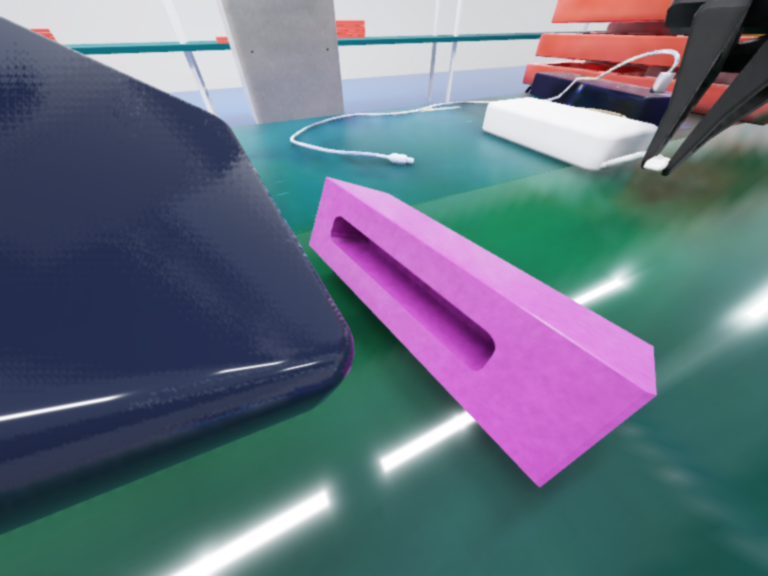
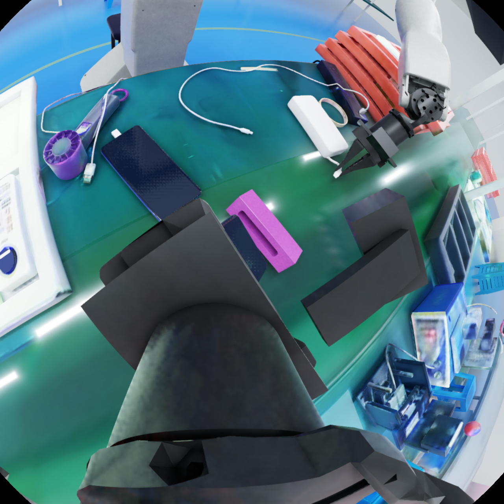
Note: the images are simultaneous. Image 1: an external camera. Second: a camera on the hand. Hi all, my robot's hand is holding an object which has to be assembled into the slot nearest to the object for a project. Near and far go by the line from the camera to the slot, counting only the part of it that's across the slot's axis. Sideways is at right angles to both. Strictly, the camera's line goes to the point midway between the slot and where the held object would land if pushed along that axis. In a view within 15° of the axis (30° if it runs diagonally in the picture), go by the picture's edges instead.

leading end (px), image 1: (271, 217)
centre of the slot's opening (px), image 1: (390, 275)
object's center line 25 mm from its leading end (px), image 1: (68, 171)
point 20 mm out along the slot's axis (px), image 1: (338, 278)
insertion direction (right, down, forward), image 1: [0.71, -0.07, 0.70]
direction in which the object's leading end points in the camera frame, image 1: [0.65, 0.01, 0.76]
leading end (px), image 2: (250, 241)
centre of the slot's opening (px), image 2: (258, 233)
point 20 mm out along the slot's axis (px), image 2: (251, 240)
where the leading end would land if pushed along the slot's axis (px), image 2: (264, 227)
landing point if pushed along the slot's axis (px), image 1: (405, 234)
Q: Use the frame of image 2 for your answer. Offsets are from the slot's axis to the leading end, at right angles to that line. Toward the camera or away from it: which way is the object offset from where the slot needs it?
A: Toward
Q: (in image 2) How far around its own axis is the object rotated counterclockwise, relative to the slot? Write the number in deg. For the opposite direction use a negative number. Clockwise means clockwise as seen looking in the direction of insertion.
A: -12
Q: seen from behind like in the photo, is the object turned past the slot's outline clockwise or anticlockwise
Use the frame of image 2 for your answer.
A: clockwise
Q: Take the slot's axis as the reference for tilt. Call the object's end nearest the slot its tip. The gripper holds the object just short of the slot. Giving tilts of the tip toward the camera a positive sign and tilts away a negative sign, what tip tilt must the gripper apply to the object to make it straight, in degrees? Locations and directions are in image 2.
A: +6°
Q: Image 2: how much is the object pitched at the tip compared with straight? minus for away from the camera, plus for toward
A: -6°
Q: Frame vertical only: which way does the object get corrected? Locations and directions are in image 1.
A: Toward the bottom
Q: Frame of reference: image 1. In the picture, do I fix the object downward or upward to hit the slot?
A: Fix it downward in the picture.
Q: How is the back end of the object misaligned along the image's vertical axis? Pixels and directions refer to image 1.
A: Tilted up
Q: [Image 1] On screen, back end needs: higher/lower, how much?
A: Lower, 5°
